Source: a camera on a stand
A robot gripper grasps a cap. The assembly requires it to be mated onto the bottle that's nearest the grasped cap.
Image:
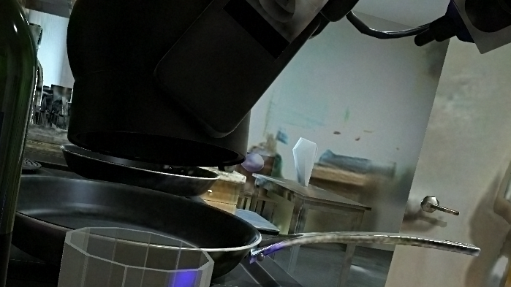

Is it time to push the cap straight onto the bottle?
No. Swing the cap's top 4 degrees to the right and 13 degrees toward the viewer, pivoting on its bottom. Then push it straight on.

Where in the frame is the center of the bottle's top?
[140, 246]

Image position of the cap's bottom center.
[158, 152]

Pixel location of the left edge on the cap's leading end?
[67, 141]

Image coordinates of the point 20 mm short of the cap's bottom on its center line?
[165, 78]

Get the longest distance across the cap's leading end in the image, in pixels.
180 px

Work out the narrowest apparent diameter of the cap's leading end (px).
29 px

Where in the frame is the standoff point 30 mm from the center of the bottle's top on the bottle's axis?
[160, 139]

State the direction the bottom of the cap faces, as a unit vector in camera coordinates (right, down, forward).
[-0.10, 0.99, -0.06]

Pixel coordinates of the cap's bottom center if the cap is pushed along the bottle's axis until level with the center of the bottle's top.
[140, 247]

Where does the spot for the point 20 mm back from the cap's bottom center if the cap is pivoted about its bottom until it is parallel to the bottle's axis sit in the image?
[171, 76]
